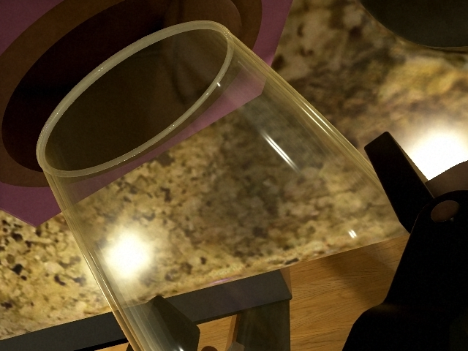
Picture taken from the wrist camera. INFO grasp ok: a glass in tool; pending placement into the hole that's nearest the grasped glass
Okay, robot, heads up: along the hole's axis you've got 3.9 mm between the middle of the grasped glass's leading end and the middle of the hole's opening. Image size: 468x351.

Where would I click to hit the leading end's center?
[142, 104]

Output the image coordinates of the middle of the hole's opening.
[137, 95]

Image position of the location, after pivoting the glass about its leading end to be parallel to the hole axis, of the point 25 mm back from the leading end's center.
[187, 169]

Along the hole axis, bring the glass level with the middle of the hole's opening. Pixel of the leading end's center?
[136, 95]

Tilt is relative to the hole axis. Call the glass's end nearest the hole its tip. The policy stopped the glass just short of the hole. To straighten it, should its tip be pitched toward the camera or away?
Its tip should be pitched away from the camera.

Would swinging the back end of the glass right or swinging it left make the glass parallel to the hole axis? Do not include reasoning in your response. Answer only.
Left

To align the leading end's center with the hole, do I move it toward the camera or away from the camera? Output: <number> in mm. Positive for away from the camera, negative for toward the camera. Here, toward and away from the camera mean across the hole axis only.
+0.5
